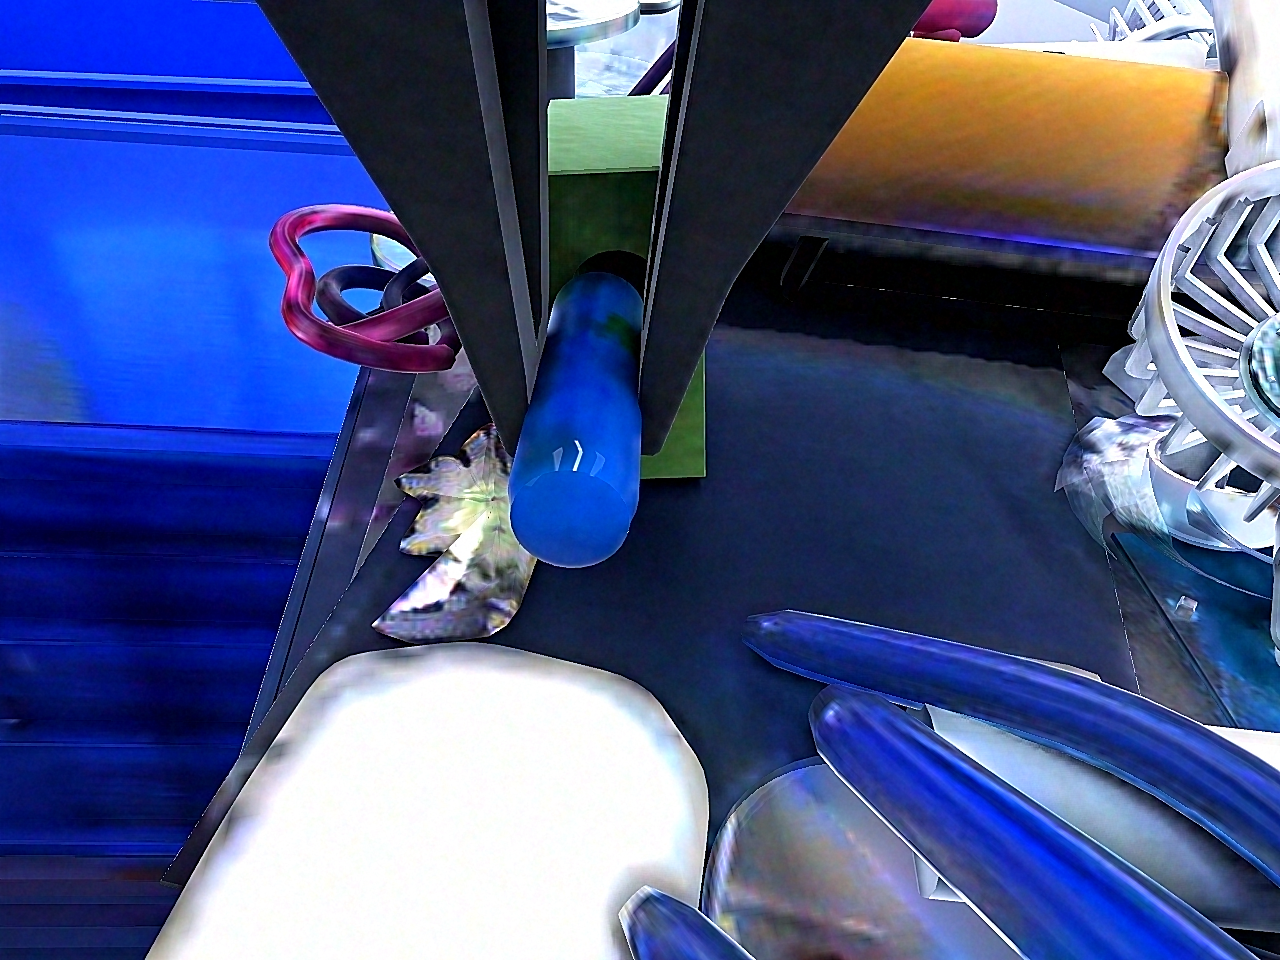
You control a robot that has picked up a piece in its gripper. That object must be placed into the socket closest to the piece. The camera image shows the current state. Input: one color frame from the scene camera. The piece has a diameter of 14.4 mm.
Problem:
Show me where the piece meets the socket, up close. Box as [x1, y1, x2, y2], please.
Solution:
[360, 190, 780, 610]
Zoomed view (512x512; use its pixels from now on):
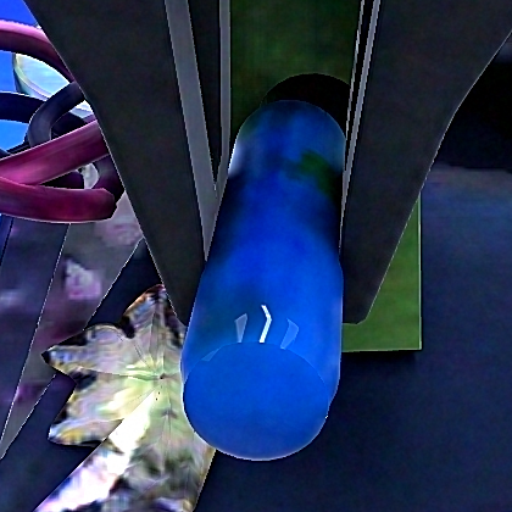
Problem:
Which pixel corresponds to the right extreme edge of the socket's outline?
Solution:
[372, 134]
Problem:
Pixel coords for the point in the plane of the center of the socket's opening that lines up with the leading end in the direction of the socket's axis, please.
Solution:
[292, 141]
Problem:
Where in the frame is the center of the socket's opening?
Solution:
[313, 129]
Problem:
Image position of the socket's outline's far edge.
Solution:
[308, 181]
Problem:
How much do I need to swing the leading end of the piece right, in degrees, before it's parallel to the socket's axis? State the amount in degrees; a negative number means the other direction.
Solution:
-1
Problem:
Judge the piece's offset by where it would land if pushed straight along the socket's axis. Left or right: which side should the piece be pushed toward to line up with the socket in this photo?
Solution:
right
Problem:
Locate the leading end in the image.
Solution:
[292, 147]
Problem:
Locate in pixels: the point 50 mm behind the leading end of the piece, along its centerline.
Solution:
[262, 363]
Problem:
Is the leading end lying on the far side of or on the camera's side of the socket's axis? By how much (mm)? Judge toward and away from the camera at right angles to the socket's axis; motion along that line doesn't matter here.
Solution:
far side, 2 mm
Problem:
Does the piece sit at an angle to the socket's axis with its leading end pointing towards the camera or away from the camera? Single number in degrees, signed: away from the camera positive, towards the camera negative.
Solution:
4
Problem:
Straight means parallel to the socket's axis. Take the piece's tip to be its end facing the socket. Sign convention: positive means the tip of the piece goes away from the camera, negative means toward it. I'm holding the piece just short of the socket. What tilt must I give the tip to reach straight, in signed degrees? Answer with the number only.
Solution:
-4
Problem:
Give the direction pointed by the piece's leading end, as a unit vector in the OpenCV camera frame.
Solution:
[0.02, -0.54, 0.84]
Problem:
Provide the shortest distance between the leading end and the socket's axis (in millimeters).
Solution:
3 mm
